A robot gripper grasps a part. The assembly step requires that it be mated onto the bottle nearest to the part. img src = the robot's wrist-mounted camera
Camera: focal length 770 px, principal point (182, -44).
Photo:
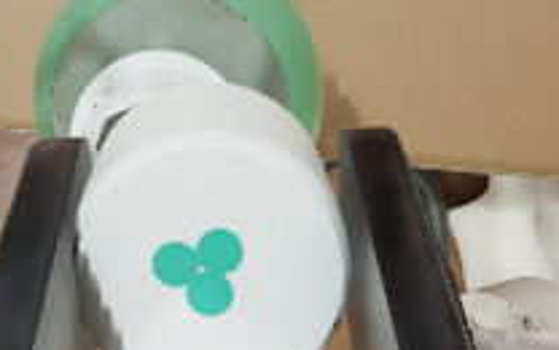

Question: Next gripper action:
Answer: Tilt the part's back end 2° left and 5° toward the camera, pivoting on its leading end. Shift the part 9.2 mm left and 5.1 mm away from the camera. Then push it straight on.
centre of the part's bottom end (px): (208, 197)
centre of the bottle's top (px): (146, 170)
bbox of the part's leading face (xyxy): [91, 82, 326, 307]
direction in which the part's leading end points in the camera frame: [0.03, -0.12, 0.99]
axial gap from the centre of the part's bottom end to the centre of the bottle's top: 21.1 mm
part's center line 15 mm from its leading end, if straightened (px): (205, 243)
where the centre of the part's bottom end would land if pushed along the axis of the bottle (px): (211, 151)
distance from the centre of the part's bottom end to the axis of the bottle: 10.5 mm
